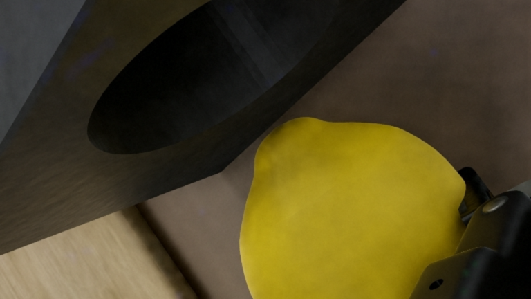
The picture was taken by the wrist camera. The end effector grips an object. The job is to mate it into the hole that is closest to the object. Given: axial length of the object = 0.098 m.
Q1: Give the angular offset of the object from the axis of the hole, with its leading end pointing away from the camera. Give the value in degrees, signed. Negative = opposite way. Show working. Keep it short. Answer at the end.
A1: If it were straight, the object would be seen about 78° from end-on
It's seen about 92° from end-on
Its back end leans 92 - 78 = 14° further from the camera, so its leading end points nearer to the camera
So: -14

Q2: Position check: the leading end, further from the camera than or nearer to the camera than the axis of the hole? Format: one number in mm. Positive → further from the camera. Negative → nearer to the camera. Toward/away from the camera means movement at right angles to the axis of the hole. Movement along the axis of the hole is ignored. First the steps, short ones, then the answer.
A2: Leading end at (275, 127), hole at (222, 74)
Gap along the axis ≈ 14.1 mm
Pushed straight in, it lands at (246, 84)
Its miss has a component of 21.7 px further from the camera
Scale that way ≈ 1.29 px/mm
Offset = 21.7 / 1.29 = 16.8 mm
So: +16.8

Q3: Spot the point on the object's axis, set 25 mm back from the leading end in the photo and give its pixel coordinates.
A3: (330, 205)

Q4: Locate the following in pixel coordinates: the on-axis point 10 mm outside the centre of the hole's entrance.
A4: (245, 108)

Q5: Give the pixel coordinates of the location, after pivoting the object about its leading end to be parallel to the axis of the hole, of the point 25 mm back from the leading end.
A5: (331, 206)
